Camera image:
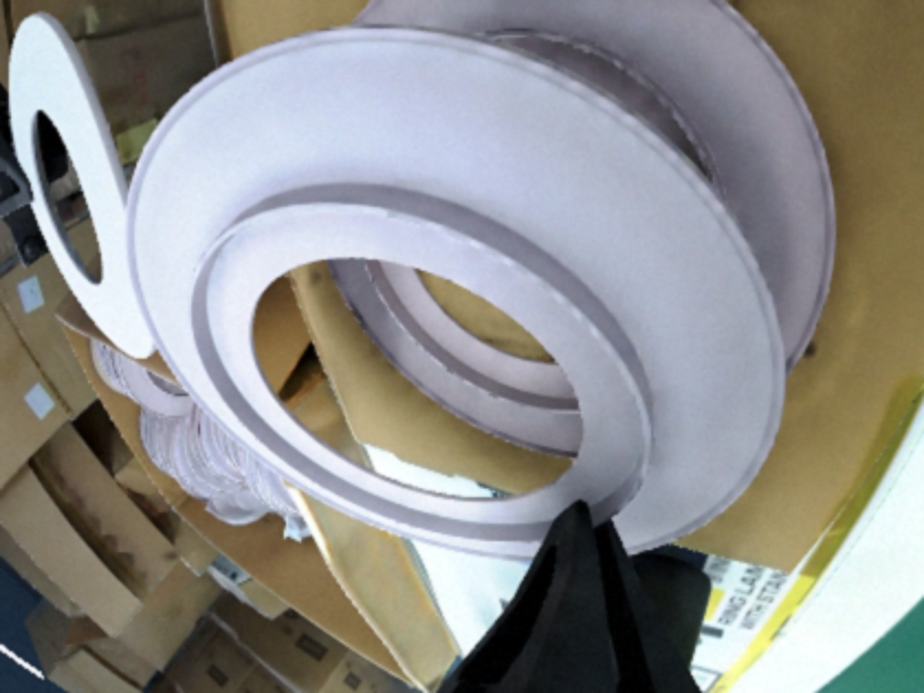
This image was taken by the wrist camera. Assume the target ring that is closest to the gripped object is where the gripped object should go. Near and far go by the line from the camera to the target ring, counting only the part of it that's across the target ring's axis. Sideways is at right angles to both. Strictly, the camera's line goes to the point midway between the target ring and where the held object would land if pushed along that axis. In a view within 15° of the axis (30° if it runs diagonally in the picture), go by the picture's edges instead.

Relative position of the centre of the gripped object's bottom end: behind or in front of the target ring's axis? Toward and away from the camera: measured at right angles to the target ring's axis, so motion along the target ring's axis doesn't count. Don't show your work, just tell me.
Behind
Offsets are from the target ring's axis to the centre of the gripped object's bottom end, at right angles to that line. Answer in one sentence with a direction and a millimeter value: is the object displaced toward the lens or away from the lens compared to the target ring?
It is displaced 25 mm away from the lens.
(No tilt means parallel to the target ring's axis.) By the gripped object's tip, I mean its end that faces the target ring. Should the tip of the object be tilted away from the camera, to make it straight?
No
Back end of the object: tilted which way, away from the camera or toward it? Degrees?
Toward the camera, 2°
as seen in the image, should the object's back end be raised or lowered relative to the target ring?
it should be raised.
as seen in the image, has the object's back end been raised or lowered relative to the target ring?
it's been lowered.
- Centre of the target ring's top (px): [507, 246]
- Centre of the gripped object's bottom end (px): [405, 403]
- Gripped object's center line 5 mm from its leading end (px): [399, 417]
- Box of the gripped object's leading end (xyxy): [133, 23, 783, 554]
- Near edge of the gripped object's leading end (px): [698, 167]
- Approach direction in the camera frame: [0.44, -0.63, 0.64]
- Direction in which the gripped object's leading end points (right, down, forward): [0.23, -0.78, 0.59]
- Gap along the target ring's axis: 53 mm
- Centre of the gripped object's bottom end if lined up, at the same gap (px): [409, 326]
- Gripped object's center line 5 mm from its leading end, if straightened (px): [395, 414]
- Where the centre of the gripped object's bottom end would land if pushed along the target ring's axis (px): [492, 314]
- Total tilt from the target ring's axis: 15°
